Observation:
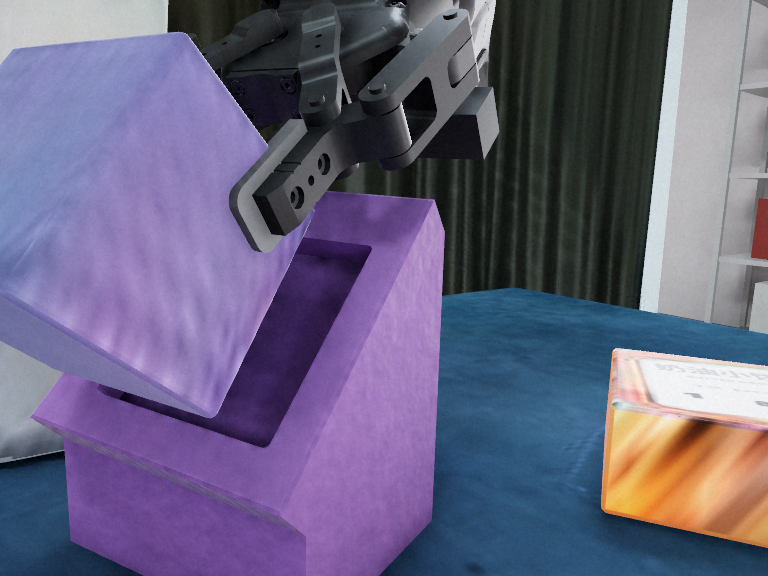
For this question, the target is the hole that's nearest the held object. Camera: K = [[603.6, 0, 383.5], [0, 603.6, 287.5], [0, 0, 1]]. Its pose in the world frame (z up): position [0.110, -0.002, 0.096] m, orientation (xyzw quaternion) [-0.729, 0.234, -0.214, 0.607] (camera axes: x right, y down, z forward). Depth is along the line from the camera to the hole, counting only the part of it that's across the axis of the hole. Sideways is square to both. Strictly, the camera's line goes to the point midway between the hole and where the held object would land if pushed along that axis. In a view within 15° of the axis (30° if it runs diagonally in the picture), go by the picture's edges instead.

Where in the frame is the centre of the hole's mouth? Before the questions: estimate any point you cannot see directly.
(235, 318)
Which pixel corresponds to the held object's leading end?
(187, 292)
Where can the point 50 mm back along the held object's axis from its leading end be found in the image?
(72, 195)
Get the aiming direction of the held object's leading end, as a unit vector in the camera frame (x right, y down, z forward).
[0.35, 0.51, 0.79]
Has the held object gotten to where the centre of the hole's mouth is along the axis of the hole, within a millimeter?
no
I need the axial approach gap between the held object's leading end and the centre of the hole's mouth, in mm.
13.1 mm
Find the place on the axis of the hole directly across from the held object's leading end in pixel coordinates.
(216, 294)
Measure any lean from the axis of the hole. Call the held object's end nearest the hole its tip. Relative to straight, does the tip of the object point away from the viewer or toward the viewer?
away
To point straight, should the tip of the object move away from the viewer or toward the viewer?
toward
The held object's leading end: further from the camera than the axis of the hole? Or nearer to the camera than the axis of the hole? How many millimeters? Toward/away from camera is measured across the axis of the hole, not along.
further, 9.7 mm
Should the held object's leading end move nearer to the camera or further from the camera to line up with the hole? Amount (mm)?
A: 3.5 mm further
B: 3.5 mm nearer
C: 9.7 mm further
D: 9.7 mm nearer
D
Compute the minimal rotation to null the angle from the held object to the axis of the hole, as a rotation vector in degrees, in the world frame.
[-2, 6, 1]
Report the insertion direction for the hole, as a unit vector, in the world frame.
[0.62, 0.31, -0.72]
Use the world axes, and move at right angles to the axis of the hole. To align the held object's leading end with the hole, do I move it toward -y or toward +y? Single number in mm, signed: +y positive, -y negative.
-10.2
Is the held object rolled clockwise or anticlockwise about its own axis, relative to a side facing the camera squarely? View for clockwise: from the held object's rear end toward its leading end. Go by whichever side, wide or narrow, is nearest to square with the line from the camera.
anticlockwise
